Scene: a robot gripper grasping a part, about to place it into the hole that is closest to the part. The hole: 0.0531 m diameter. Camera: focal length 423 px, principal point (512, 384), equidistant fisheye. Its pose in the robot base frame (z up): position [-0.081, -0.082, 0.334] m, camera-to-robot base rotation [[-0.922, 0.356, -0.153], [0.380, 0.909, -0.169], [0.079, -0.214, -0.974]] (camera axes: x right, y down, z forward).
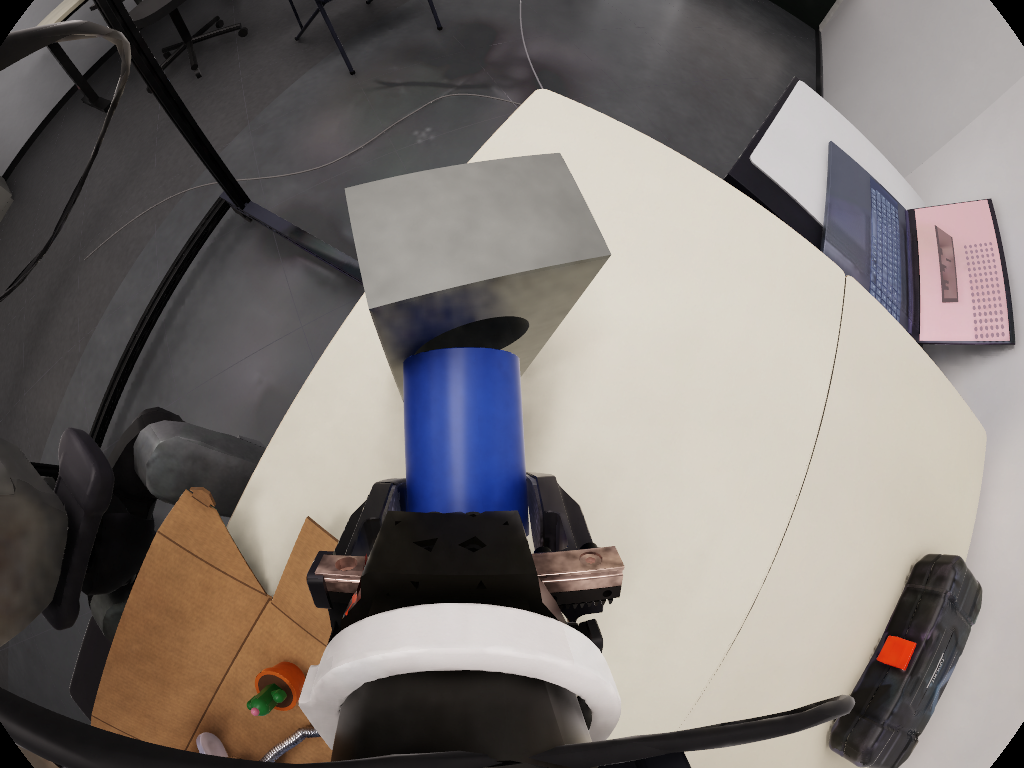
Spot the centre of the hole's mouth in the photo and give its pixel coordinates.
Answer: (471, 344)
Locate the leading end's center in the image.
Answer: (461, 362)
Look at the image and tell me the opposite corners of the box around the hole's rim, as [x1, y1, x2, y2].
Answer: [413, 316, 529, 367]
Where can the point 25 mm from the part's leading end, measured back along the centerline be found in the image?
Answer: (463, 420)
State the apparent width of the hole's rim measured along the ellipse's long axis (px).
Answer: 122
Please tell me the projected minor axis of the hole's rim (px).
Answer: 36
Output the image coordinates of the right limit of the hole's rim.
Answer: (529, 326)
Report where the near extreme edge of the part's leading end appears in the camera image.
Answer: (454, 347)
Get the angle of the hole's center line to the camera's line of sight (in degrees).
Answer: 73
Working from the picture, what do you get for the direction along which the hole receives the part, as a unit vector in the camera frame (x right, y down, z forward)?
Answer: [-0.32, -0.93, 0.18]
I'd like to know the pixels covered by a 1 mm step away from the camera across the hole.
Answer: 0.7
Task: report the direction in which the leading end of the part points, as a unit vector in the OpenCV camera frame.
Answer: [-0.06, -0.98, 0.17]
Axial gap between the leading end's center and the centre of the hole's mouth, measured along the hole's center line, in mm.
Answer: 6.8 mm
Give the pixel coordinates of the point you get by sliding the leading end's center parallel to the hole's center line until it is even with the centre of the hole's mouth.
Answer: (456, 348)
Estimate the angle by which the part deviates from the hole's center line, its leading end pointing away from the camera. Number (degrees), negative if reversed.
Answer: -1
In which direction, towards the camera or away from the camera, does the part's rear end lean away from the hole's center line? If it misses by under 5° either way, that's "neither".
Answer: neither
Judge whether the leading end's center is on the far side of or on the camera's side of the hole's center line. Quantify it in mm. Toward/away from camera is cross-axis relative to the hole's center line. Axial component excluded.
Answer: 1.1 mm to the camera's side
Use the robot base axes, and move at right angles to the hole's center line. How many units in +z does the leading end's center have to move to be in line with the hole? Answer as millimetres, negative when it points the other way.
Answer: -0.7
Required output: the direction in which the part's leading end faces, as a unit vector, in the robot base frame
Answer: [-0.33, -0.94, 0.04]
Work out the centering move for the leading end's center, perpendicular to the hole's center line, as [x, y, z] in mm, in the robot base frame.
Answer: [-6.8, 0.5, -0.7]
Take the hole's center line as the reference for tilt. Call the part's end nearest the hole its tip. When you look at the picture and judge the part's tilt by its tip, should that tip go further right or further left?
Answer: The tip should go further left.
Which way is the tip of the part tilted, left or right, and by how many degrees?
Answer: Right, 15 degrees
